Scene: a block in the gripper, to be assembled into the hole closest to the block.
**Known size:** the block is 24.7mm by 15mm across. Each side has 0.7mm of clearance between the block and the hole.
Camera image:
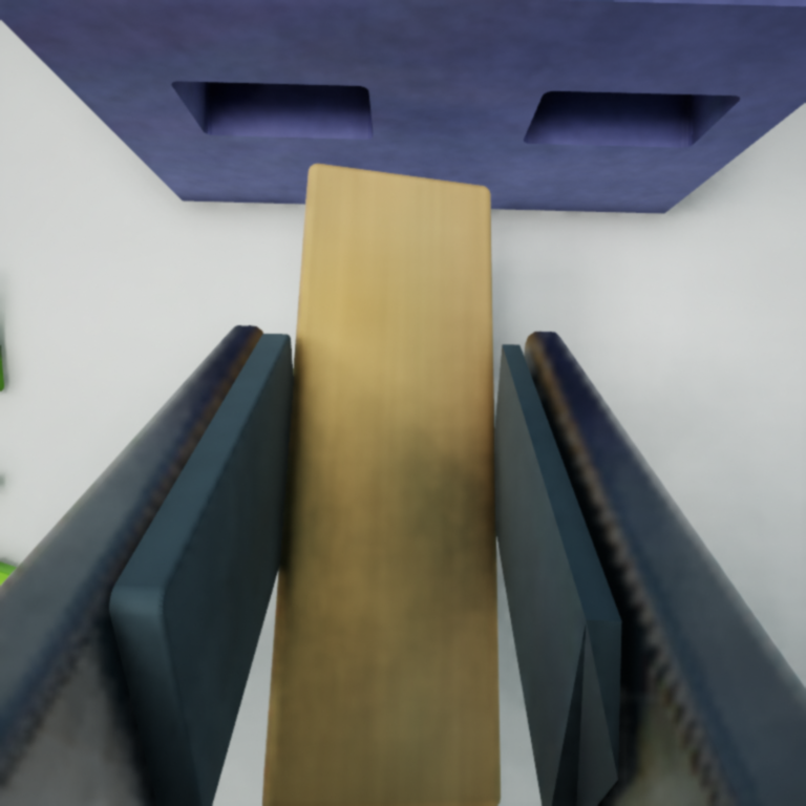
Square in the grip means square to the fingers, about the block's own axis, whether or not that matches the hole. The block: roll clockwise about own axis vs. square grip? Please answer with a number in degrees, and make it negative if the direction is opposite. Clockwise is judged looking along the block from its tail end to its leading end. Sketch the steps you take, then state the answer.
Across its leading end, its midline runs from (306, 191) to (476, 213)
Square in the fingers, that would run from (307, 201) to (480, 204)
So it's rolled about 11° clockwise
Final answer: 11

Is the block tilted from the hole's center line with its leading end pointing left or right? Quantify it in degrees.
1 degree right

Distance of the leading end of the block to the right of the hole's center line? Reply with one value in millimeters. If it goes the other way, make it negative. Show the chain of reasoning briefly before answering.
Leading end at (393, 202), hole at (280, 112)
Gap along the axis ≈ 12.5 mm
Pushed straight in, it lands at (395, 116)
Its miss has a component of 116.0 px right
Scale that way ≈ 7.03 px/mm
Offset = 116.0 / 7.03 = 16.5 mm
Final answer: 16.5

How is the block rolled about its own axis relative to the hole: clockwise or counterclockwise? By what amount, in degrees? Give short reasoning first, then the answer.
Across its leading end, its midline runs from (306, 191) to (476, 213)
Matched to the hole, that would run from (307, 200) to (479, 204)
So it's rolled about 10° clockwise
Final answer: 10 degrees clockwise

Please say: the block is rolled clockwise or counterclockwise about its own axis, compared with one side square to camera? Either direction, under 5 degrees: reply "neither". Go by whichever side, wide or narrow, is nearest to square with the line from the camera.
Clockwise

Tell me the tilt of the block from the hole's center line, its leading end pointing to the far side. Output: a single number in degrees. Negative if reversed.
15

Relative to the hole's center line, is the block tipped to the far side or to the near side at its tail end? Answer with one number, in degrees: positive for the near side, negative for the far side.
15

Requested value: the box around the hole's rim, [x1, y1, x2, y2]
[168, 80, 373, 139]

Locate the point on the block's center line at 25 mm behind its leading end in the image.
(388, 367)

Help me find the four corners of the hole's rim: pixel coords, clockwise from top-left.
(168, 80), (368, 86), (373, 139), (205, 135)

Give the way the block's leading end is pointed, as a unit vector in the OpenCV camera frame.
[0.02, -0.96, 0.28]

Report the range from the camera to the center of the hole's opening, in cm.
10.5 cm

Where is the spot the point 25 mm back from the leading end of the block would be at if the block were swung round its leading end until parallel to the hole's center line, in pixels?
(388, 377)
